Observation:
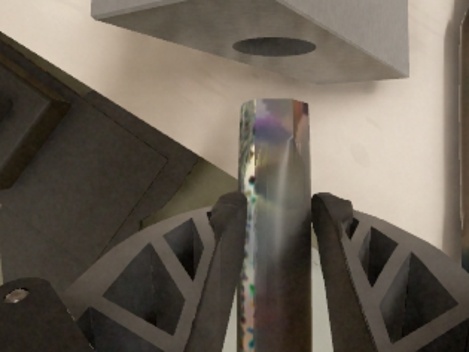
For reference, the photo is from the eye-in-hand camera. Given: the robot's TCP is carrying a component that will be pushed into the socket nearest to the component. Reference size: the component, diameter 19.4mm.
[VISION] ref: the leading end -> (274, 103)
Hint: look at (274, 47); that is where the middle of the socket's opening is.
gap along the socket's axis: 13.9 mm
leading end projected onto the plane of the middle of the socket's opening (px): (274, 52)
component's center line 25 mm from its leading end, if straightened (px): (274, 197)

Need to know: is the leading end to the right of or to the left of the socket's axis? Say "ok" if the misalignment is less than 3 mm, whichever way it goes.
ok

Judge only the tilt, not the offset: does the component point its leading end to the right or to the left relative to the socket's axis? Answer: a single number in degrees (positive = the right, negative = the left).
0
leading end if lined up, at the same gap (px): (274, 101)
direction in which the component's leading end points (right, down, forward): [-0.01, -0.99, 0.13]

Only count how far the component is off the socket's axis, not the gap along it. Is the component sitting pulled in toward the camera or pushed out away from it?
Pushed out away from the camera, 5.6 mm.
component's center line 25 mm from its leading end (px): (274, 197)

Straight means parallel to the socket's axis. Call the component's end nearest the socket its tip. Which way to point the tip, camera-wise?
Toward the camera.

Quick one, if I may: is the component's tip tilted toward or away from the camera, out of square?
Away
